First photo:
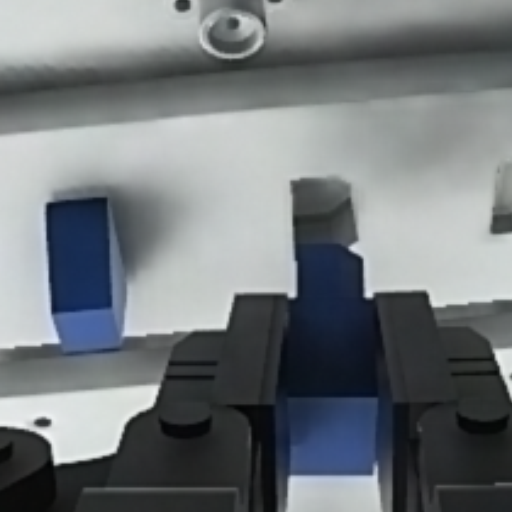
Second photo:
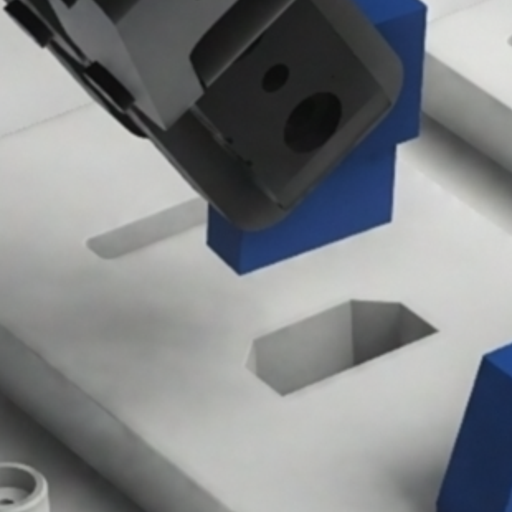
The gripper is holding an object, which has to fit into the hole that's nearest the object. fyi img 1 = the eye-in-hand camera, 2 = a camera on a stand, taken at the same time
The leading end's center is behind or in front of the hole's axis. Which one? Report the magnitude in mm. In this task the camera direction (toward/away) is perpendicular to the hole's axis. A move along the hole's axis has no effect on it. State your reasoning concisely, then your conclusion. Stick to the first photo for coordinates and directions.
The first photo: leading end at [329, 282], hole at [326, 219]
The second photo: leading end at [290, 224], hole at [331, 340]
Let g be the gap along the axis, d the offset away from the first photo's camera, and s the offset to the right in the first photo
s ≈ -1.0 mm
In the first photo it looks 8.8 mm out along the axis: 0.76 g + 0.65 d = 8.8
In the second photo it looks -3.5 mm across the axis (right is positive): 0.78 d - 0.62 s = -3.5
Solving: g = 16.1 mm, d = -5.3 mm
Answer: 5.3 mm in front

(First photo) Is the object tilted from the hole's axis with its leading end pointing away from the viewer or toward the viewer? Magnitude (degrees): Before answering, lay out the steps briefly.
If it were straight, the object would be seen about 52° from end-on
It's seen about 53° from end-on
Its back end leans 53 - 52 = 1° away from the viewer, so its leading end points toward the viewer
Answer: 1° toward

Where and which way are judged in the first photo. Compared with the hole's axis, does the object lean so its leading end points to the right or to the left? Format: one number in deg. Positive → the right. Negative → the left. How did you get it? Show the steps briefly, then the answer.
Leading end at [329, 282]
20 mm back along its center line: [331, 403]
If it were straight, that would be at [347, 400]
The difference has a component of 16.1 px to the left
At about 7.58 px/mm, that's 16.1 / 7.58 = 2.1 mm
Its back end leans asin(2.1 / 20) = 6° that way, so its leading end points to the right
Answer: +6
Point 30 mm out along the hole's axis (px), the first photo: [351, 382]
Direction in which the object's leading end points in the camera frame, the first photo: [0.00, -0.79, 0.62]
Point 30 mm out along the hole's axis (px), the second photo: [319, 79]
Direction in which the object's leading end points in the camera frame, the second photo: [-0.06, 0.83, 0.56]
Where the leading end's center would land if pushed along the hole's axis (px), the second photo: [297, 364]
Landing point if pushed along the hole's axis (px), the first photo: [316, 197]

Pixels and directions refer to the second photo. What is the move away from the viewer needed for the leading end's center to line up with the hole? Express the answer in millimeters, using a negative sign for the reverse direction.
+4.0

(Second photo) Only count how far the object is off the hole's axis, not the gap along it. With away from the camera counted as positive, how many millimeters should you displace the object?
4.0 mm
